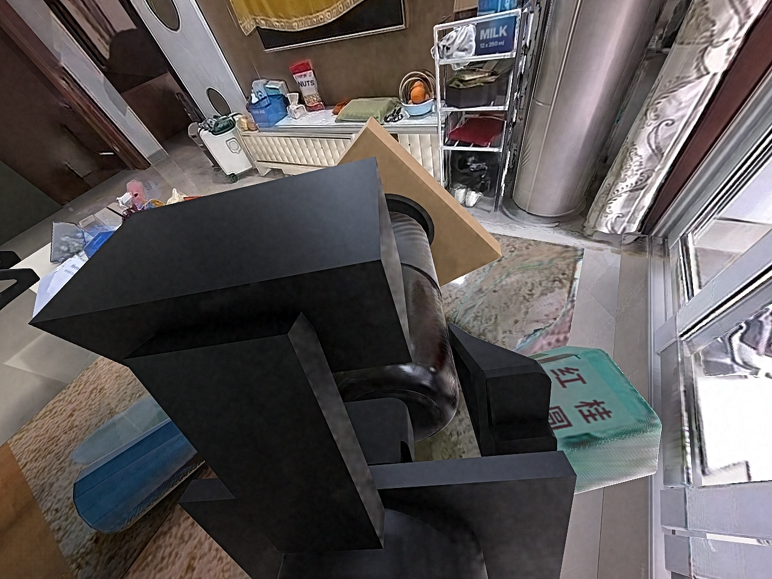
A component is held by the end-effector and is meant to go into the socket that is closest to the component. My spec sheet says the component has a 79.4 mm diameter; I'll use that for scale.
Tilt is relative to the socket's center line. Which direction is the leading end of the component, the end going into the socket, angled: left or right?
left
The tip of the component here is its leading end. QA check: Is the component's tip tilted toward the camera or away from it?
The tip is tilted 19° away from the camera.
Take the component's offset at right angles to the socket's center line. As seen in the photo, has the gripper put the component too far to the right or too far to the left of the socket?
It has put it too far to the right.
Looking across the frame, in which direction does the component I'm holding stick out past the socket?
To the right.
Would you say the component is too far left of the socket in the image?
No
